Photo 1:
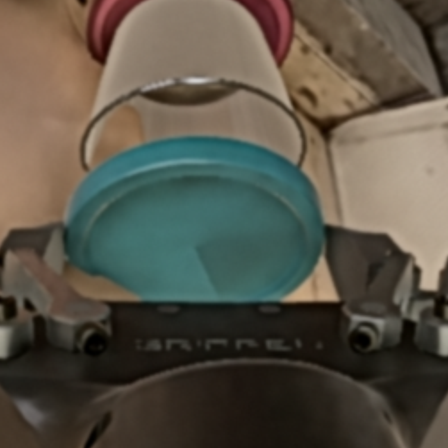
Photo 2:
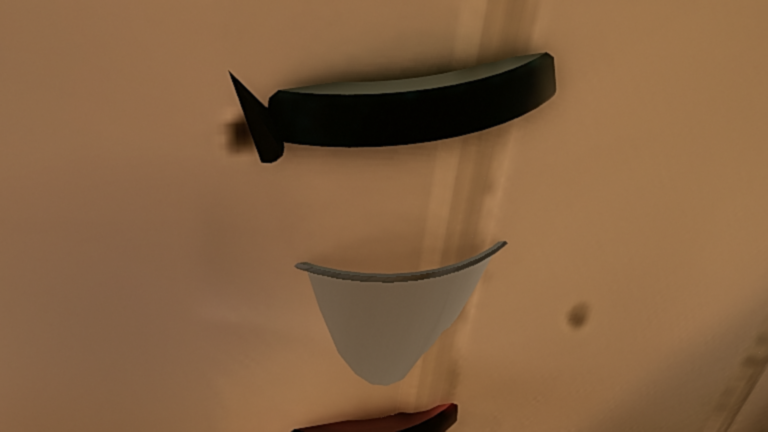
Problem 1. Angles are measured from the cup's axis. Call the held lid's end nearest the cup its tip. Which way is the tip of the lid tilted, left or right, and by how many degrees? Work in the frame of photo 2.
Right, 7.5 degrees
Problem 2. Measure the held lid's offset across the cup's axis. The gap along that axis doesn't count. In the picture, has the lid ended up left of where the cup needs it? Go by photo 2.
Yes
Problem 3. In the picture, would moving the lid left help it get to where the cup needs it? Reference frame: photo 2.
No
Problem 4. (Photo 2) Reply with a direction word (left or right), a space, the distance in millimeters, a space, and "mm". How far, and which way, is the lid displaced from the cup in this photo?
left 1.1 mm
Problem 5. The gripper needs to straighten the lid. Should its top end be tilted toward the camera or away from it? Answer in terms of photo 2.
toward
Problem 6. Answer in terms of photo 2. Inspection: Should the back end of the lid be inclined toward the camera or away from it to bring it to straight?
The back end should be inclined 3.2° toward the camera.
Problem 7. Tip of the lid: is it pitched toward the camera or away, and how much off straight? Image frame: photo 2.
Toward, 3.2°
